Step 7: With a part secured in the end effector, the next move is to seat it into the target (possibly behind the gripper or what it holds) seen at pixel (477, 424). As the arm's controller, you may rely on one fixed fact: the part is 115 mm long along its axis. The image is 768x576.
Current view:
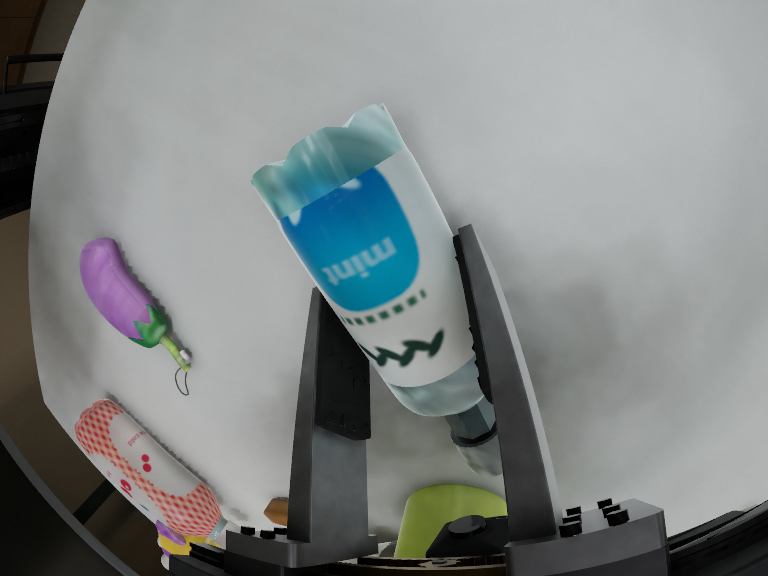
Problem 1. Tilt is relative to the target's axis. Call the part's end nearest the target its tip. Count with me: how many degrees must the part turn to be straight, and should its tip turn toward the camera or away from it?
8 degrees, toward the camera.

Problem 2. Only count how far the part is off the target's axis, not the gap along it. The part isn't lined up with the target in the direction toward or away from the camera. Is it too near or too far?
Too near

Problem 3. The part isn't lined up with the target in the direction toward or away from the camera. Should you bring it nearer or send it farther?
Farther

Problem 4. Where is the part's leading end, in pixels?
(474, 419)

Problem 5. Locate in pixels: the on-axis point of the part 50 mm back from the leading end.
(422, 326)

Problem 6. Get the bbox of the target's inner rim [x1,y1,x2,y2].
[454, 405, 501, 444]

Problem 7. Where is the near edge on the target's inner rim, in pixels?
(486, 439)

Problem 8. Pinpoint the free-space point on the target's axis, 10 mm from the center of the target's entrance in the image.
(468, 407)

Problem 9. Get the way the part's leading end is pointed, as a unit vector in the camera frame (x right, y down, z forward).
[0.47, 0.80, 0.38]

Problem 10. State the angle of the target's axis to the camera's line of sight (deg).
49 deg

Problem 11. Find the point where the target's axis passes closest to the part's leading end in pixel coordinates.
(473, 416)

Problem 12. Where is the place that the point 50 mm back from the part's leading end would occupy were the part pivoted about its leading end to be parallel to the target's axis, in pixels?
(416, 318)

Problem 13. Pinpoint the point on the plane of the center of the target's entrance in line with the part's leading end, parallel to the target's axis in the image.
(478, 426)

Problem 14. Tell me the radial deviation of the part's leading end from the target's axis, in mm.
1.6 mm
